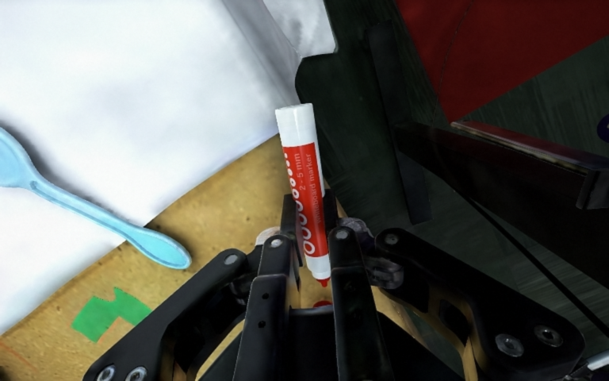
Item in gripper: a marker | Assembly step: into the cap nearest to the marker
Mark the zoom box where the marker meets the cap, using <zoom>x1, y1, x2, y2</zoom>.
<zoom>290, 250, 390, 350</zoom>
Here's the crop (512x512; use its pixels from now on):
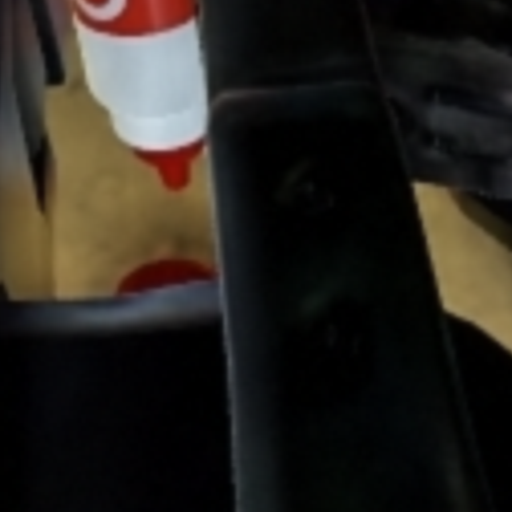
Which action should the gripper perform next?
Tilt the marker's tail end 7° right, pivoting on its leading end. Then push it straight in.
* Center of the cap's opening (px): (176, 304)
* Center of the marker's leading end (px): (176, 181)
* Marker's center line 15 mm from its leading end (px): (158, 79)
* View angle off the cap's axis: 46°
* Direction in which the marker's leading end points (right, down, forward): [0.17, 0.92, 0.35]
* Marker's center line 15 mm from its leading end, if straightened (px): (175, 77)
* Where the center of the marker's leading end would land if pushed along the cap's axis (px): (178, 305)
